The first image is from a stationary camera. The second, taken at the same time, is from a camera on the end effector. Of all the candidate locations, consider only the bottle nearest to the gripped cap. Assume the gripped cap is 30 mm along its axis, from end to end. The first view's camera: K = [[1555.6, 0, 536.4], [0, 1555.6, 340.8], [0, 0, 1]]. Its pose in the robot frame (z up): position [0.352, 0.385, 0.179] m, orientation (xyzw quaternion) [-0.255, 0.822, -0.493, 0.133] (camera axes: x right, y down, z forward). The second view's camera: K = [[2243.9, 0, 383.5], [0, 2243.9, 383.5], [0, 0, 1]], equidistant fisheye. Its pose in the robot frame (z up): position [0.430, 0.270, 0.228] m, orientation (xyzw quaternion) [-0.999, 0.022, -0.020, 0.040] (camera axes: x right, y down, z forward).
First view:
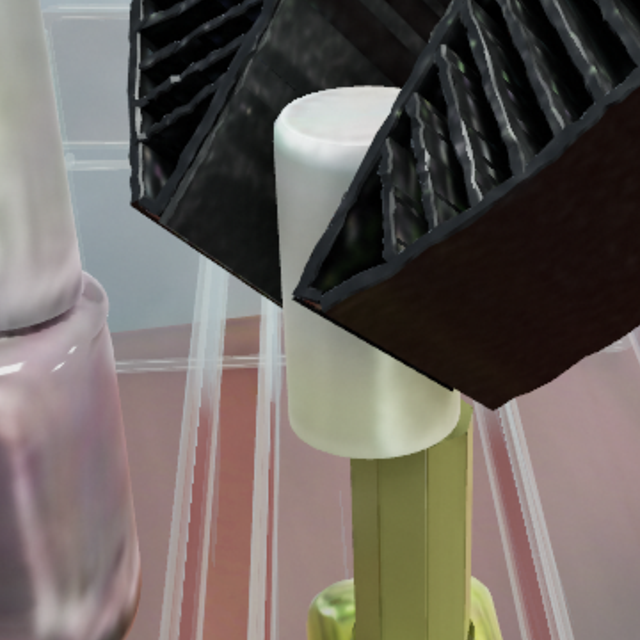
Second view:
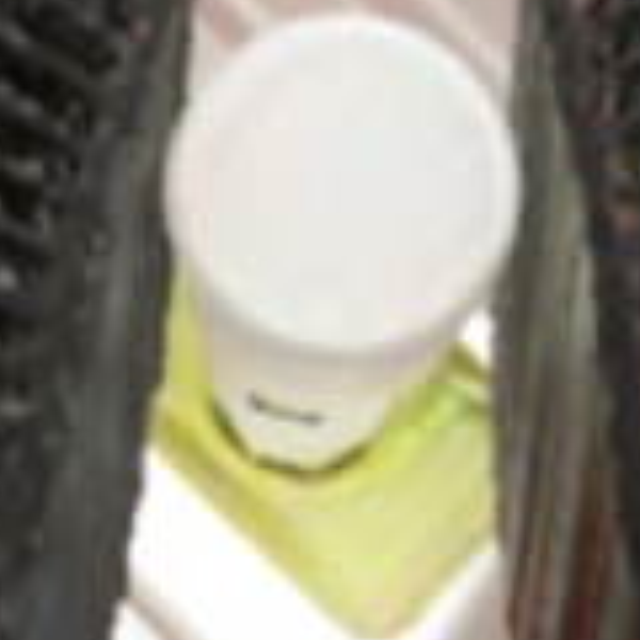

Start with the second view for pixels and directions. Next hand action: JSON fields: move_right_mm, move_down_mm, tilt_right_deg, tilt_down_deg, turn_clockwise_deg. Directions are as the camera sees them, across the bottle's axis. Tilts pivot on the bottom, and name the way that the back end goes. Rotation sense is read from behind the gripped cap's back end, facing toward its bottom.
{"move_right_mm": -1.4, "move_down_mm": 3.8, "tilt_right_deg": 0, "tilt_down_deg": 0, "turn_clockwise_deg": 0}
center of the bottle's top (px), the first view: (411, 415)
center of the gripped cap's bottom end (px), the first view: (374, 412)
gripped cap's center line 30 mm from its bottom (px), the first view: (365, 114)
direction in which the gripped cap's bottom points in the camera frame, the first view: [-0.02, 0.88, 0.48]
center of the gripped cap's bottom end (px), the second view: (329, 275)
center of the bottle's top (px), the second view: (304, 344)
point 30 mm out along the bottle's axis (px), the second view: (306, 277)
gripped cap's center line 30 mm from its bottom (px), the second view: (343, 182)
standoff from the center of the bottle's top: 1.6 mm
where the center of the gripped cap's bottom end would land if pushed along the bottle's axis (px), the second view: (328, 278)
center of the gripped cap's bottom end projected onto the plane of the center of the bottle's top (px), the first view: (375, 426)

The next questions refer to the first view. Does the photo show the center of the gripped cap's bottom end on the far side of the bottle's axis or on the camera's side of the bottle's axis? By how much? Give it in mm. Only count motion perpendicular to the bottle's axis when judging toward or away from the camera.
camera's side, 2.0 mm

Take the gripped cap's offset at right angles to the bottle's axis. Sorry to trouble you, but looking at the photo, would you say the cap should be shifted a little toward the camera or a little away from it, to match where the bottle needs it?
away
